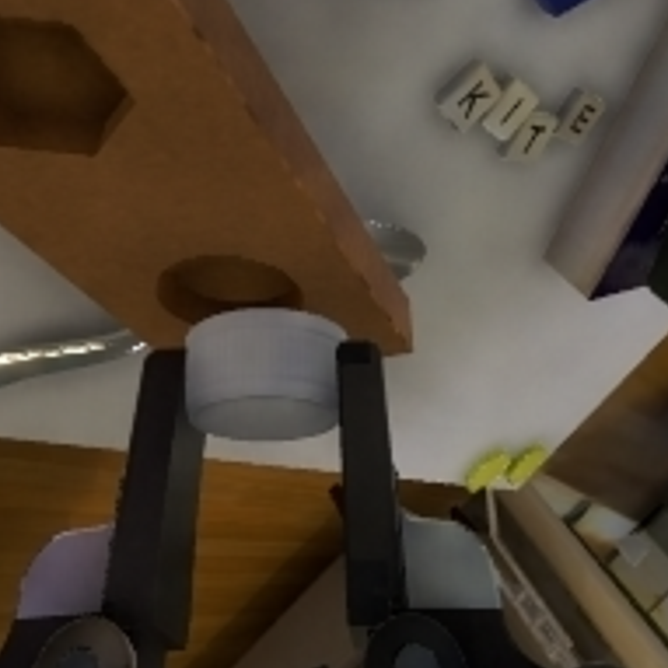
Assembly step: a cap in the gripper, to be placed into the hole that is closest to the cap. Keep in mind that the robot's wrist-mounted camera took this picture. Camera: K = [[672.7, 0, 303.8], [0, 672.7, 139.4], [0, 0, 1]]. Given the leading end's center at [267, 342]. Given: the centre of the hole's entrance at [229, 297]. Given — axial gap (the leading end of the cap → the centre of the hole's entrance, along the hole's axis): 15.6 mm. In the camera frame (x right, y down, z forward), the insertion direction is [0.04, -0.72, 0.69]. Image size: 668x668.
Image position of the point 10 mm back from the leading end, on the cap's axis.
[266, 401]
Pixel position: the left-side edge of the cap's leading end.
[186, 340]
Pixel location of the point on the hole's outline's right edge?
[303, 304]
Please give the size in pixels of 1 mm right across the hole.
4.9
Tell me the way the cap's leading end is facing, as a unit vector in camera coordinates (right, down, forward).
[-0.01, -0.78, 0.63]
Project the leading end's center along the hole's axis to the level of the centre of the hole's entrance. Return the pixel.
[274, 266]
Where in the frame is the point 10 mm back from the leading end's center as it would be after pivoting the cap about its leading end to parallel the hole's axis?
[262, 399]
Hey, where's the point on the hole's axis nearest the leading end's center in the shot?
[219, 371]
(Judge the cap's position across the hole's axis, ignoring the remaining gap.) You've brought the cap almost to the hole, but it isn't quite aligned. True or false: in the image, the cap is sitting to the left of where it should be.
False
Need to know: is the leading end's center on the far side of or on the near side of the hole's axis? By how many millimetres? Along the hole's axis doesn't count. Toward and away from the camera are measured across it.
Near side, 12.9 mm
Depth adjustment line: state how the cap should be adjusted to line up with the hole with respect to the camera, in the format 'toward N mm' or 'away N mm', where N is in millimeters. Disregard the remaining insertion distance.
away 12.9 mm
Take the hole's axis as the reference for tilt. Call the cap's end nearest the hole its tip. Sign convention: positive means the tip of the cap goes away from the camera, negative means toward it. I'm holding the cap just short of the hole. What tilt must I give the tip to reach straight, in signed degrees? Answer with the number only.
4
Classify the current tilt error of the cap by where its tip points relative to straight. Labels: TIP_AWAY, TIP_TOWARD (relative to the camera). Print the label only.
TIP_TOWARD
